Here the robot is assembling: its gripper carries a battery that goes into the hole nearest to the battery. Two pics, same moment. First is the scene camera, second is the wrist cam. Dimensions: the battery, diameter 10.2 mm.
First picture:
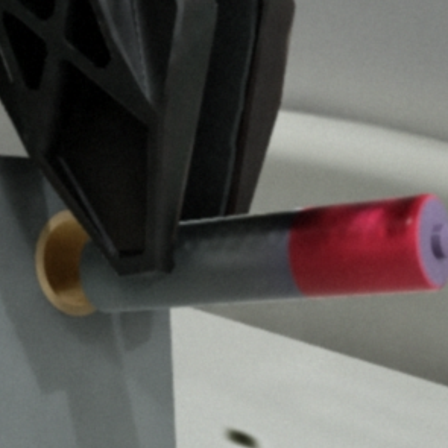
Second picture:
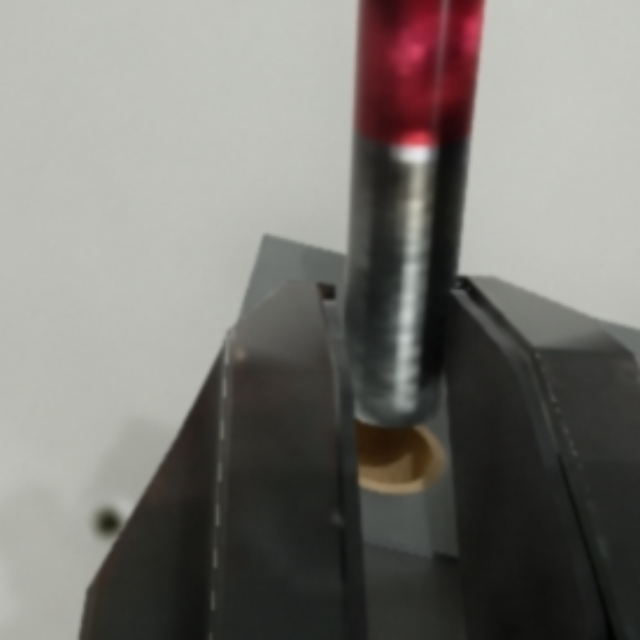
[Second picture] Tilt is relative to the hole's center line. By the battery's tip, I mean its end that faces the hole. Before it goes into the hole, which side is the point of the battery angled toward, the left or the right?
It's angled toward the right.
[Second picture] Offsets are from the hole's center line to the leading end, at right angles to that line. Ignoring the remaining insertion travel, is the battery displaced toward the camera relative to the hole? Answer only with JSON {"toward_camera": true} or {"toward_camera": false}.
{"toward_camera": false}
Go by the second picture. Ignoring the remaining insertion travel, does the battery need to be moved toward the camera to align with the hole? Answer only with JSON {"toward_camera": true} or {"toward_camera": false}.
{"toward_camera": true}
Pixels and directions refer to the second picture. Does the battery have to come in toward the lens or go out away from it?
in
